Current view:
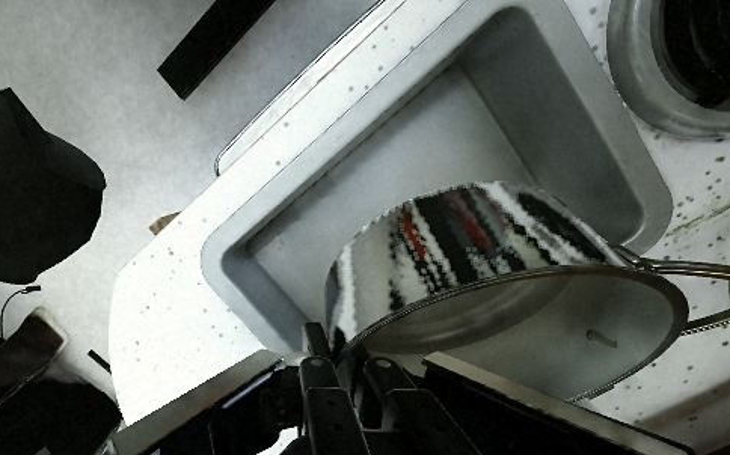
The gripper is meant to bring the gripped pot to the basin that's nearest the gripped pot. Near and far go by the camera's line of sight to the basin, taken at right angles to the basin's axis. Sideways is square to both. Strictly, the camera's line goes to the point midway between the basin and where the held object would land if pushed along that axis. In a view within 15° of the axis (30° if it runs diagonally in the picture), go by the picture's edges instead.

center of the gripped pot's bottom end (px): [433, 271]
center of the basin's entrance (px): [417, 244]
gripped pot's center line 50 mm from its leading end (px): [468, 354]
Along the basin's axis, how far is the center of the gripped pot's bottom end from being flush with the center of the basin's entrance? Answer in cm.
Unclear at this size: roughly 4.60 to 7.30 cm. A closer look would settle it.
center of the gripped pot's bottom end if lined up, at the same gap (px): [449, 262]
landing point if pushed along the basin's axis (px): [405, 252]
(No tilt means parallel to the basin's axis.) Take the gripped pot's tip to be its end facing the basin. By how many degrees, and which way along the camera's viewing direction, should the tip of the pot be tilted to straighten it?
22° away from the camera
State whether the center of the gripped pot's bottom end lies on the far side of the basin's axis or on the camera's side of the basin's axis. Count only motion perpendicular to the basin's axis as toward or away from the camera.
camera's side
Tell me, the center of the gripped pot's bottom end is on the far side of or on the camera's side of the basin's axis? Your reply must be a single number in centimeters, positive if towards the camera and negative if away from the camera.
+0.37
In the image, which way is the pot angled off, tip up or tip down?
Tip up
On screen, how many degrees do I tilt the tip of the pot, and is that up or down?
24°, down
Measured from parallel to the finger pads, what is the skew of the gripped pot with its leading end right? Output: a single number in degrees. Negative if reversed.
-2
